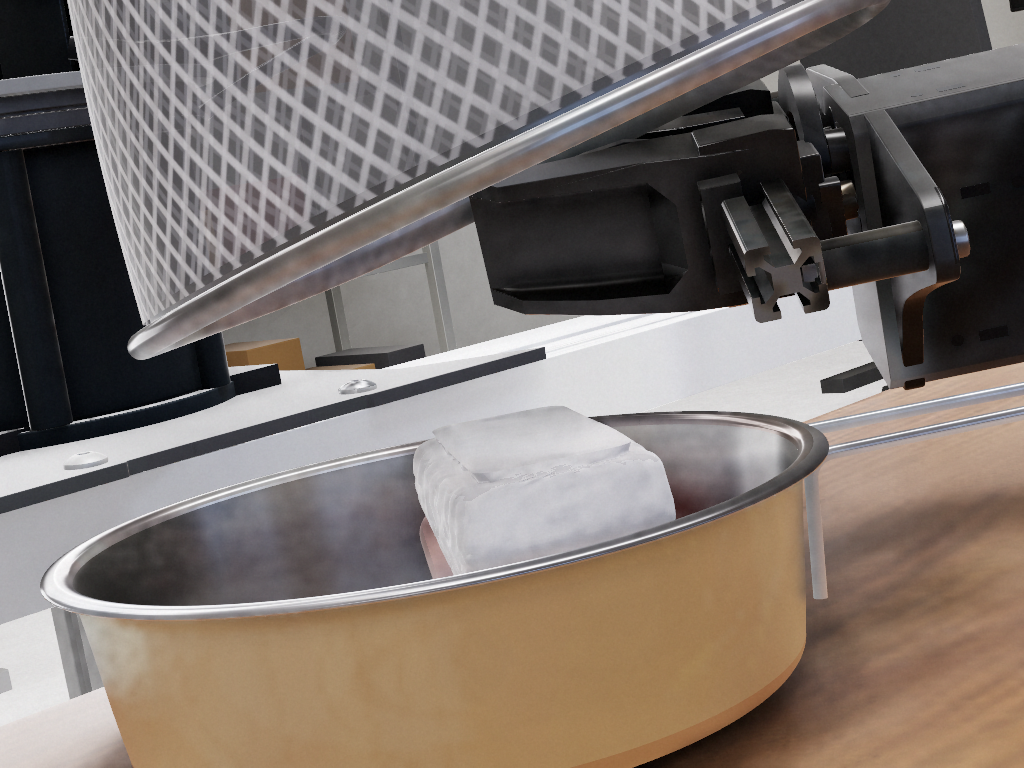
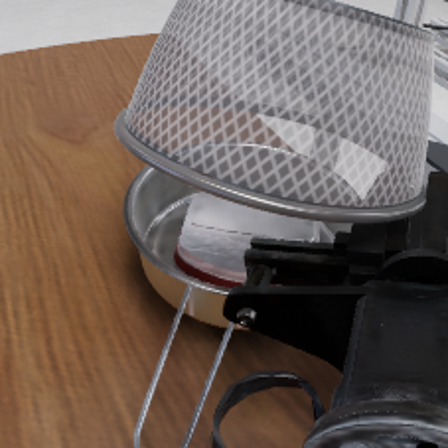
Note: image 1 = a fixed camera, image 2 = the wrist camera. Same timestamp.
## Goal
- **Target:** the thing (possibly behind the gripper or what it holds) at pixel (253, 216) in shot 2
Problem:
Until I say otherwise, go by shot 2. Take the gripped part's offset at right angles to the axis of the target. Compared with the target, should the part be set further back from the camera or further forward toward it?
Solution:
Further back
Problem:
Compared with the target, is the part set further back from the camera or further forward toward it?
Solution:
Further forward
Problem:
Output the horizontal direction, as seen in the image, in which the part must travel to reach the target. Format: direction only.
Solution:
left
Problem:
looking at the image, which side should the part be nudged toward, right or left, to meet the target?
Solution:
left
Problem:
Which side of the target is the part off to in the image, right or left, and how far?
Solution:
Right, 4 mm
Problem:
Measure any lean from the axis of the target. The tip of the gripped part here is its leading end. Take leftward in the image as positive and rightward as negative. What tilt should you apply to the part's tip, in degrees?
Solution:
-5.0°
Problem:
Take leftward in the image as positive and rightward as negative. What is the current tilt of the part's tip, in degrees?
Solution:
5.0°
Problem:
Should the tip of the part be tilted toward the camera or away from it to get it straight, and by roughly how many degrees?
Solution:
Away from the camera, 15.1°
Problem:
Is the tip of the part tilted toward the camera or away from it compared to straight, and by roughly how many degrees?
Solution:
Toward the camera, 15.1°
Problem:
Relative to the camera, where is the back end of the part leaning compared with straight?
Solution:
Away from the camera
